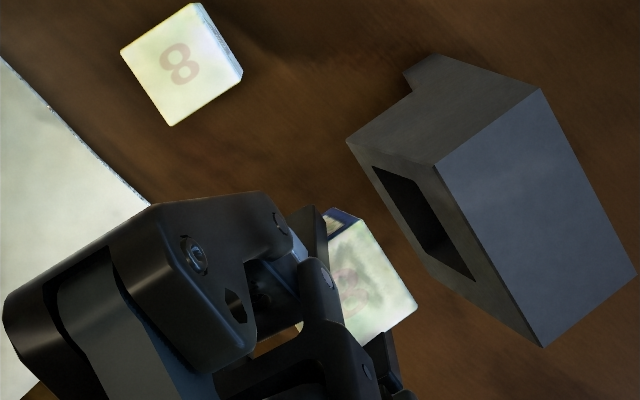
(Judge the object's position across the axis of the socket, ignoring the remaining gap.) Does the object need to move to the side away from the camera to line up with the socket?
Yes
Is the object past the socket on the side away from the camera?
No
